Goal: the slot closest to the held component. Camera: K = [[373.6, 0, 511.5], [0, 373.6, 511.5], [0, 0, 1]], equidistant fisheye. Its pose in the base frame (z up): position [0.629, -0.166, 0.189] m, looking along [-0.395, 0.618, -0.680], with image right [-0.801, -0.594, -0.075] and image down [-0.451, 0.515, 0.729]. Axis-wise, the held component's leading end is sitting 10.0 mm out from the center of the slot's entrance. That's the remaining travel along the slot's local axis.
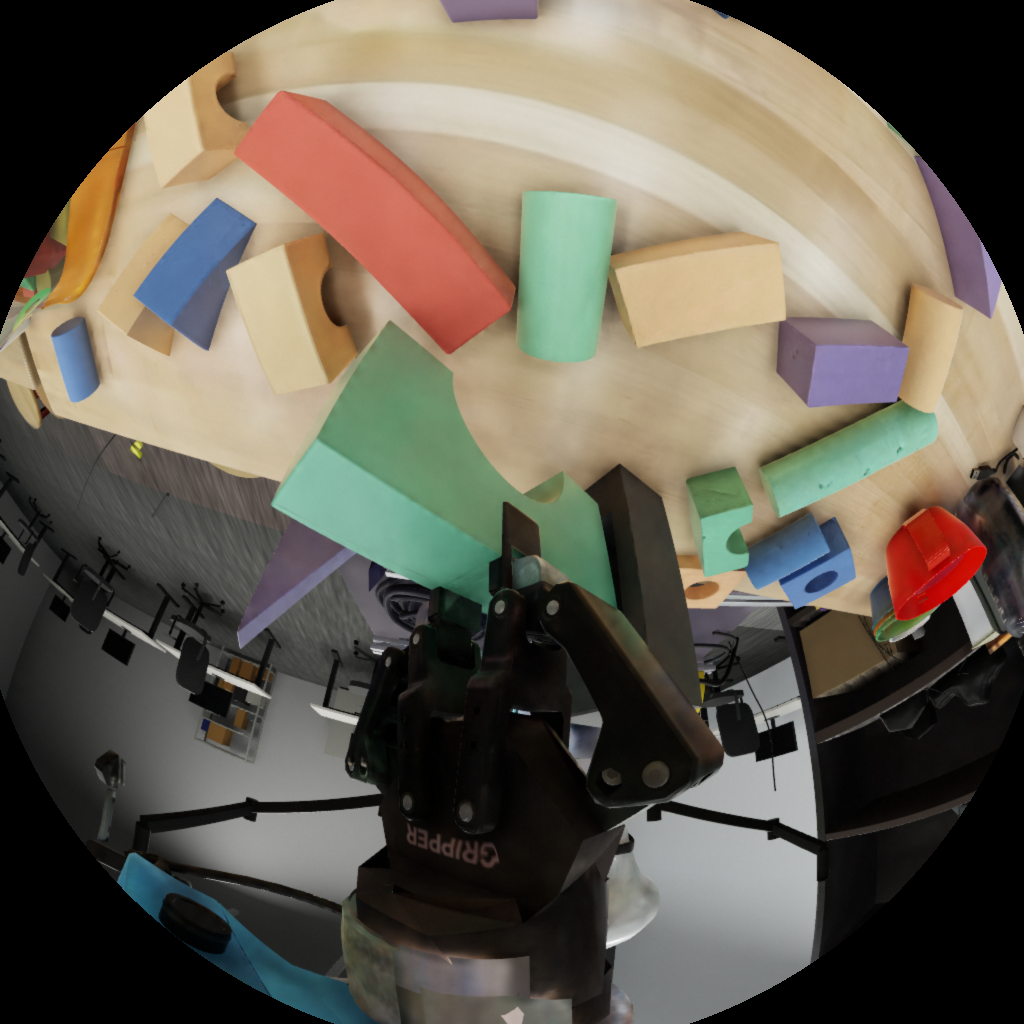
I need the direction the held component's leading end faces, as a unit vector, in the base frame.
[-0.97, 0.22, -0.11]

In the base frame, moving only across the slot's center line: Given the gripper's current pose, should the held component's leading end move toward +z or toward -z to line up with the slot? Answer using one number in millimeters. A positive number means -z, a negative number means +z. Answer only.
-0.2

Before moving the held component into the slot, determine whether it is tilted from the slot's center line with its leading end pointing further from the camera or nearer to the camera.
Further

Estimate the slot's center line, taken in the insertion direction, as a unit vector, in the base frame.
[-1.00, 0.00, 0.00]

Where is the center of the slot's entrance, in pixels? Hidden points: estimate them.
(592, 577)

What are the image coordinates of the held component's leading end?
(580, 570)

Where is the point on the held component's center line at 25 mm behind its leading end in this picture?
(554, 552)

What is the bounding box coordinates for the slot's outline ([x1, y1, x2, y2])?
[569, 511, 624, 649]

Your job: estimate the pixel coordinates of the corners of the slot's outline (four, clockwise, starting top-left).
(569, 540), (611, 511), (624, 627), (570, 649)

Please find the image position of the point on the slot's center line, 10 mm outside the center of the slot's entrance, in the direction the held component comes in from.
(580, 570)

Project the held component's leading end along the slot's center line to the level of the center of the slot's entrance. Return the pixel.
(593, 576)
